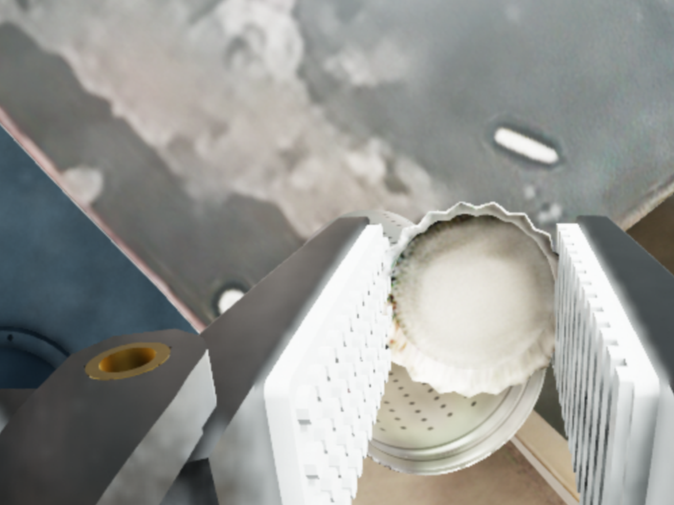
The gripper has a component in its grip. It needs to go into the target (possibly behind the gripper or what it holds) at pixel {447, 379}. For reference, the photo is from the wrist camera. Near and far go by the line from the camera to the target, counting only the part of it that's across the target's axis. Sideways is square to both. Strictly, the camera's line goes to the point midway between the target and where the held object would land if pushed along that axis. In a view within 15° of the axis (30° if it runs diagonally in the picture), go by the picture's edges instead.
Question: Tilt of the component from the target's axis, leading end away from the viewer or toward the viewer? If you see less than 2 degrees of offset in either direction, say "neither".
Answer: away

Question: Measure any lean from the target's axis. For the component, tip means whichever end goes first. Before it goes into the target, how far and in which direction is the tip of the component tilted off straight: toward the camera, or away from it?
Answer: 16.5° away from the camera

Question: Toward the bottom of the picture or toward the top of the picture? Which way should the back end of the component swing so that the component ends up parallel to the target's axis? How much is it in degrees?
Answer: up, 17.5 degrees

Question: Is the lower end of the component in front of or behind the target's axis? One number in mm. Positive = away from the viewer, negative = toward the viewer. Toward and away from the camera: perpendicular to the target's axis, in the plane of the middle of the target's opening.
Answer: -12.8

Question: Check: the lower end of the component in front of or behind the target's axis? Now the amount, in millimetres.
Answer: in front, 12.8 mm
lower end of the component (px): (472, 291)
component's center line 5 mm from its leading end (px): (472, 302)
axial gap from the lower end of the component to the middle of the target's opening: 7.7 mm
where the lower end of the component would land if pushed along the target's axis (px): (453, 276)
